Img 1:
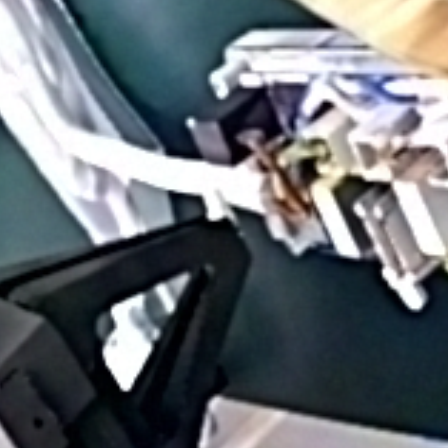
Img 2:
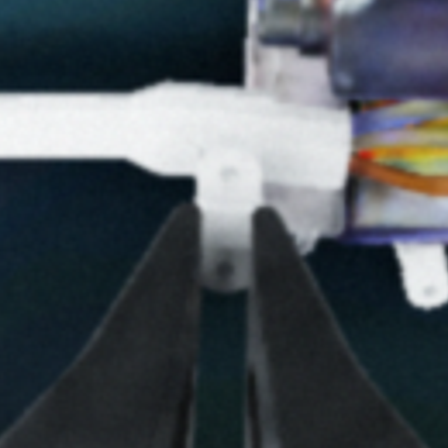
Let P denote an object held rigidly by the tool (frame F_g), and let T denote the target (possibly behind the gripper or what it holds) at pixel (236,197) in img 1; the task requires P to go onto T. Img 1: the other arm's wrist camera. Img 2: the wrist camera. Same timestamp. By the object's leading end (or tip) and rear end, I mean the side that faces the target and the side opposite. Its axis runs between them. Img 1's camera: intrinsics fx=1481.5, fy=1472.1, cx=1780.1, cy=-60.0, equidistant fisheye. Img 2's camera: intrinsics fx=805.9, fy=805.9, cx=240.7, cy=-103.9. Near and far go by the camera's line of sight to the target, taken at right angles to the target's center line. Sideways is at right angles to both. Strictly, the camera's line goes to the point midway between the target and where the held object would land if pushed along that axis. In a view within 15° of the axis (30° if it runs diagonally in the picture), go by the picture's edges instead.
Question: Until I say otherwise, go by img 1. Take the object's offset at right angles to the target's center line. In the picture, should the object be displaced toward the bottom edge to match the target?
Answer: No

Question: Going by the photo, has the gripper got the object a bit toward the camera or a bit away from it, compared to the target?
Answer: A bit away from the camera, 3 mm.
